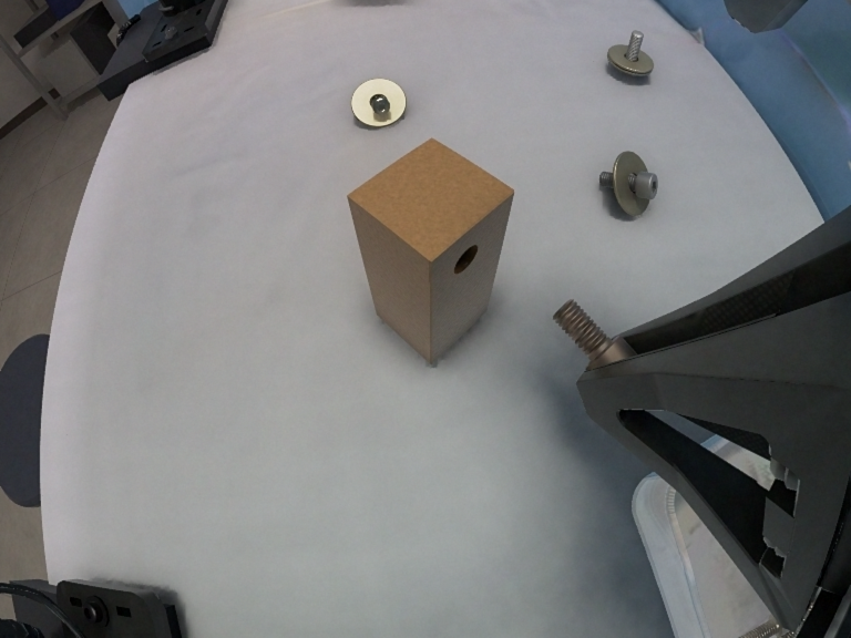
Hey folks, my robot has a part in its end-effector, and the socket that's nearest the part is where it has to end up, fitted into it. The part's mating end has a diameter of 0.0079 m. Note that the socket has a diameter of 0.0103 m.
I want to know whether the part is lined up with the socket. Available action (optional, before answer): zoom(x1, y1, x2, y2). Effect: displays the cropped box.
zoom(450, 170, 710, 430)
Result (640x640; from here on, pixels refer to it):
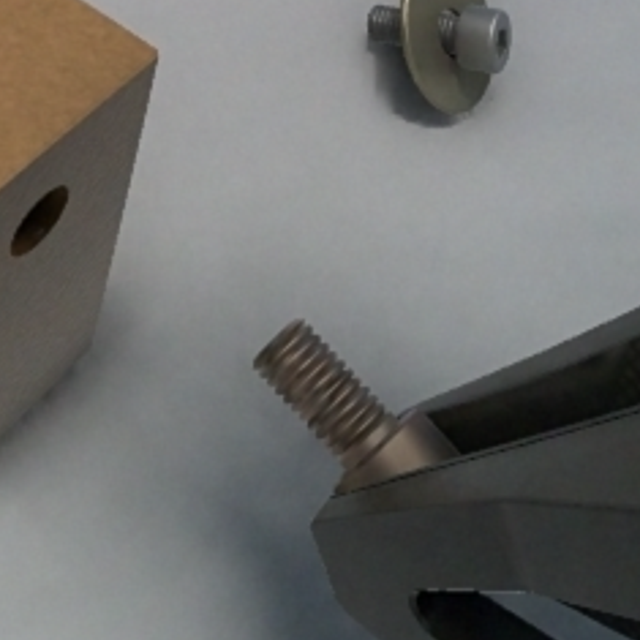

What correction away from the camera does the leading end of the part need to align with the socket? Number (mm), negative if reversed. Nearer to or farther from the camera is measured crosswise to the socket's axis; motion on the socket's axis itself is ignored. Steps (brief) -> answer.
Leading end at (274, 340), socket at (40, 221)
Gap along the axis ≈ 30.0 mm
Pushed straight in, it lands at (70, 179)
Its miss has a component of 1.7 px towards the camera
Scale that way ≈ 2.86 px/mm
Offset = 1.7 / 2.86 = 0.6 mm
Final answer: +0.6
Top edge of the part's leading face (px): (300, 314)
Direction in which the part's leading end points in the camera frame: [-0.64, -0.72, 0.27]
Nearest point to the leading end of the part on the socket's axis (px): (241, 383)
